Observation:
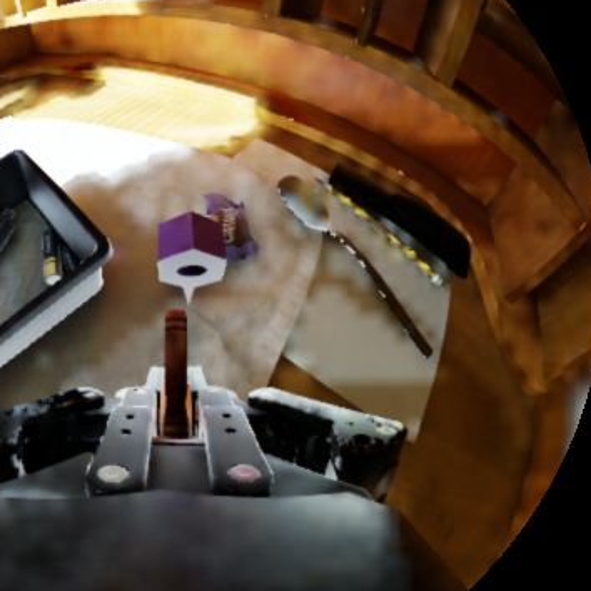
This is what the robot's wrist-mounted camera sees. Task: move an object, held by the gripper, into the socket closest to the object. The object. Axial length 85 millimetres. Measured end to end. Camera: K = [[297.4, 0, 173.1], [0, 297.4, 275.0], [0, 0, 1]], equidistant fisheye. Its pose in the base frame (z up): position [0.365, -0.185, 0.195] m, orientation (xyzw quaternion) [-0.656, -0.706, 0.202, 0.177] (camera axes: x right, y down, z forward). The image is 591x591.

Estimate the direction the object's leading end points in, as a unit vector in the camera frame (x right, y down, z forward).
[0.00, -0.89, 0.46]

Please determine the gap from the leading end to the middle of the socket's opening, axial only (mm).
22 mm

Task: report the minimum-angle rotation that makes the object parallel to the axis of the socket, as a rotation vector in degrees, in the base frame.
[0, -4, 1]

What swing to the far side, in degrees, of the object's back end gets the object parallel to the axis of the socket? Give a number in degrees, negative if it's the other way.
-4

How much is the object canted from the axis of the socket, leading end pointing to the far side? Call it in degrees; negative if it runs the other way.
-4

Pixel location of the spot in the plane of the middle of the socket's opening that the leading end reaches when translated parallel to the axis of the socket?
(174, 278)

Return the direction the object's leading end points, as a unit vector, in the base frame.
[-0.99, -0.08, 0.07]

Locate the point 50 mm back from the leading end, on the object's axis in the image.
(176, 400)

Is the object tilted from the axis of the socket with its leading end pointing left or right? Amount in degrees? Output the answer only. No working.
right, 1 degree

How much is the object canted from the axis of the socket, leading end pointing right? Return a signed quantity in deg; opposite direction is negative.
1

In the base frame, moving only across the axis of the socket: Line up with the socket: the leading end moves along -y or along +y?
+y

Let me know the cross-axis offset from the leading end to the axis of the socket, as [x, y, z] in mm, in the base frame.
[-1.0, 9.8, 8.1]

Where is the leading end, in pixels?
(175, 311)

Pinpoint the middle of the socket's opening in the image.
(191, 271)

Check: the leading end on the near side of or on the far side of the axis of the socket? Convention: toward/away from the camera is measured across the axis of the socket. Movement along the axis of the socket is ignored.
far side

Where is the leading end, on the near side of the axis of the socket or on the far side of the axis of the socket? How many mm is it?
far side, 8 mm
